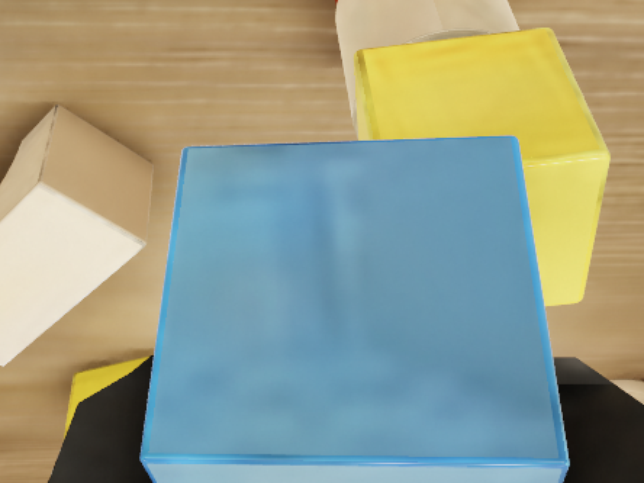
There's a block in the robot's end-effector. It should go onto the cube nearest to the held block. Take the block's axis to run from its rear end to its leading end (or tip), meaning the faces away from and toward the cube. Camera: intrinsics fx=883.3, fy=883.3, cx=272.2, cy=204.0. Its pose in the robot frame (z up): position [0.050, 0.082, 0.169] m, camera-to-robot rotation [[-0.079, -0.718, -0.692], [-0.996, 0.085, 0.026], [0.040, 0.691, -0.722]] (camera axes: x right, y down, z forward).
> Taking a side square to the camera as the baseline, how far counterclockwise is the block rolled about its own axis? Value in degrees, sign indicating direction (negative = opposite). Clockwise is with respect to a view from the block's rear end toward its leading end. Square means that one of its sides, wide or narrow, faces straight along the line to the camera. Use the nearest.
2

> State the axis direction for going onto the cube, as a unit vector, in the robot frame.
[0.00, 0.00, -1.00]

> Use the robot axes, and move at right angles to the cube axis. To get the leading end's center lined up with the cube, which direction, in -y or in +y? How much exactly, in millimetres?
-y, 19.2 mm

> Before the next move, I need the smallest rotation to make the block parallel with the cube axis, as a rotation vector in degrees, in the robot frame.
[6, 8, 0]

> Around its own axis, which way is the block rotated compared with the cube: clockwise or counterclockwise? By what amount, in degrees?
clockwise, 1°

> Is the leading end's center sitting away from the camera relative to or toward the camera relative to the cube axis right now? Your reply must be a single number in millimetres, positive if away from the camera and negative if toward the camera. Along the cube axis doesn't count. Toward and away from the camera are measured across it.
-11.3

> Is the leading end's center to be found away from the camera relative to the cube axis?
no

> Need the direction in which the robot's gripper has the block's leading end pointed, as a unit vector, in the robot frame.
[0.13, -0.11, -0.99]

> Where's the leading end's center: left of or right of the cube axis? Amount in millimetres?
left, 17.4 mm

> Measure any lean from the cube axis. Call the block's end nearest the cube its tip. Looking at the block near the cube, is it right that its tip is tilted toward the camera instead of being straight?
Yes
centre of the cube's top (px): x=488, y=247
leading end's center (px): x=359, y=316
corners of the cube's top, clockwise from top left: x=374, y=179, x=615, y=151, x=585, y=306, x=383, y=328
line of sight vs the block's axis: 59°
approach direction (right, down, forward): [-0.04, -0.69, 0.72]
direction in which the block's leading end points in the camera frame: [0.06, -0.79, 0.62]
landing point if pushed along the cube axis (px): x=345, y=218
